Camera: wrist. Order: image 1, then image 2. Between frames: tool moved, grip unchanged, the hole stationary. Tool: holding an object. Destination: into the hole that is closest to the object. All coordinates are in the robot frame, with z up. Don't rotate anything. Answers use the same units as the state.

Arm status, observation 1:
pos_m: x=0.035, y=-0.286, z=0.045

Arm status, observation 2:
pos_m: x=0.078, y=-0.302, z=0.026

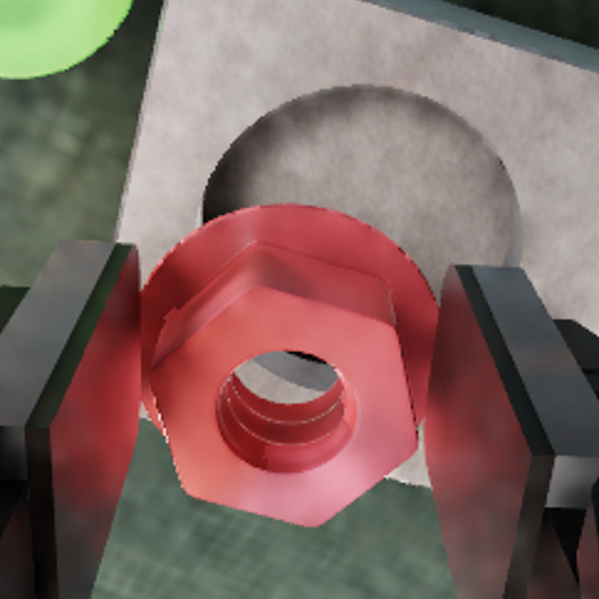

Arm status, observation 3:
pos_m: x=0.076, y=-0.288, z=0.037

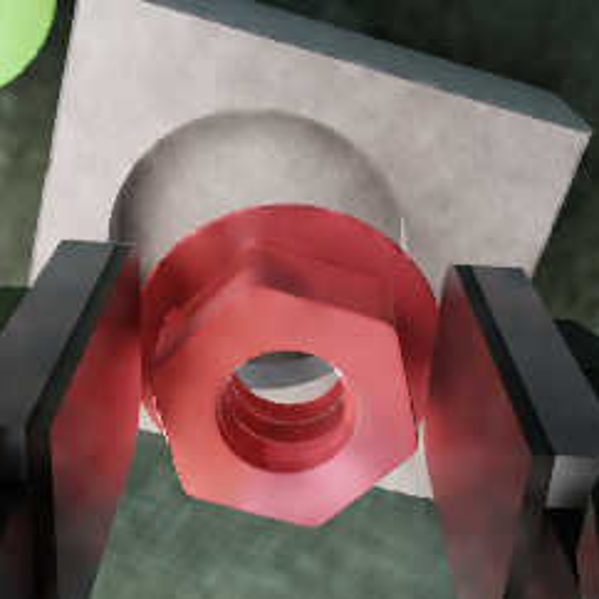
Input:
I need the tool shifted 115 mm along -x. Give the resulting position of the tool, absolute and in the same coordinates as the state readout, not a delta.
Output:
x=-0.039, y=-0.288, z=0.037
